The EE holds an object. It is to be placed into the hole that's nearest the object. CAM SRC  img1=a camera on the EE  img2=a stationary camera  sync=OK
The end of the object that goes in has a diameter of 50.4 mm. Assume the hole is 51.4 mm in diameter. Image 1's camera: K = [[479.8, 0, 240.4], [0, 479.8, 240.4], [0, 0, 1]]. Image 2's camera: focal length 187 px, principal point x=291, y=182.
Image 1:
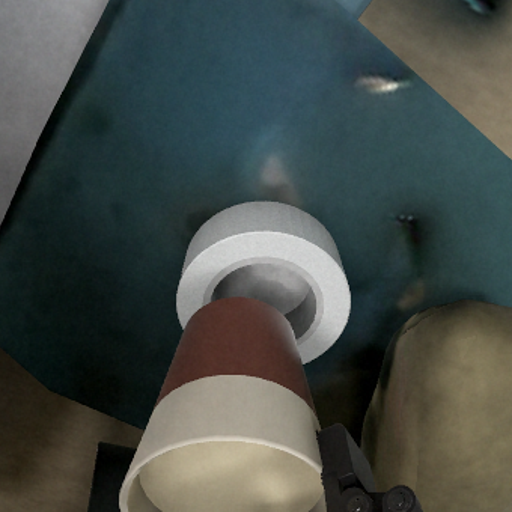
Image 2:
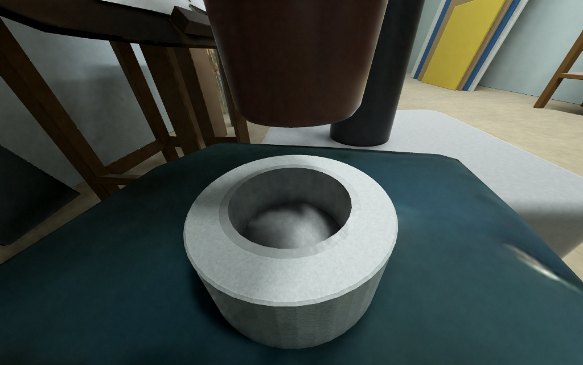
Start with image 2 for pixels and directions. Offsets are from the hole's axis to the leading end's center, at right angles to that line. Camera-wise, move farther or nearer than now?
Nearer
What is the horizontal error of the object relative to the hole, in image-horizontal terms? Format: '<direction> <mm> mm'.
right 5.0 mm
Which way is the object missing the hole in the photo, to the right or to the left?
It's missing it to the right.
